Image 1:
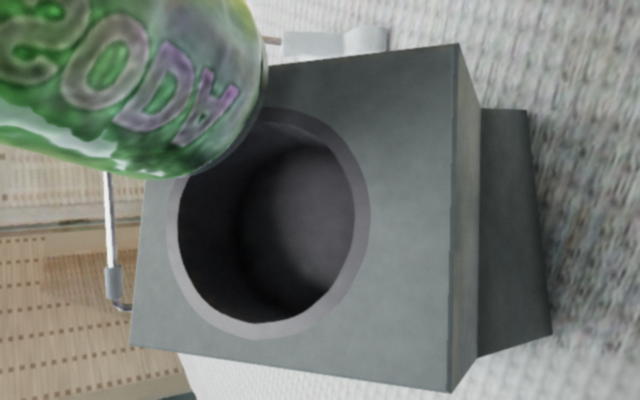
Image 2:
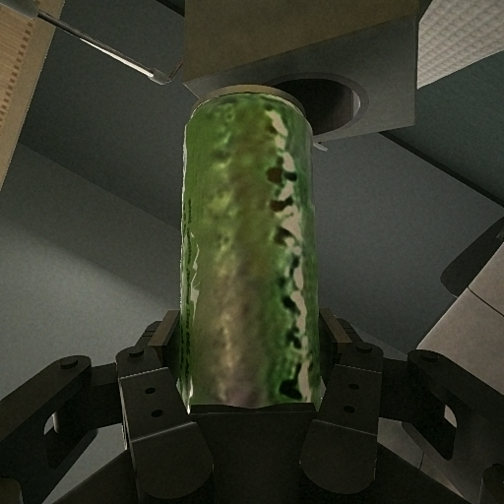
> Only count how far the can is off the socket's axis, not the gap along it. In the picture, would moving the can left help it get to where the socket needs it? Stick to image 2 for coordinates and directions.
No
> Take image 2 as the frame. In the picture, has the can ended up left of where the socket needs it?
Yes
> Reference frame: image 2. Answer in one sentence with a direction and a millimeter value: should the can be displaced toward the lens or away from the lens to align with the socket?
It should be displaced 28 mm away from the lens.
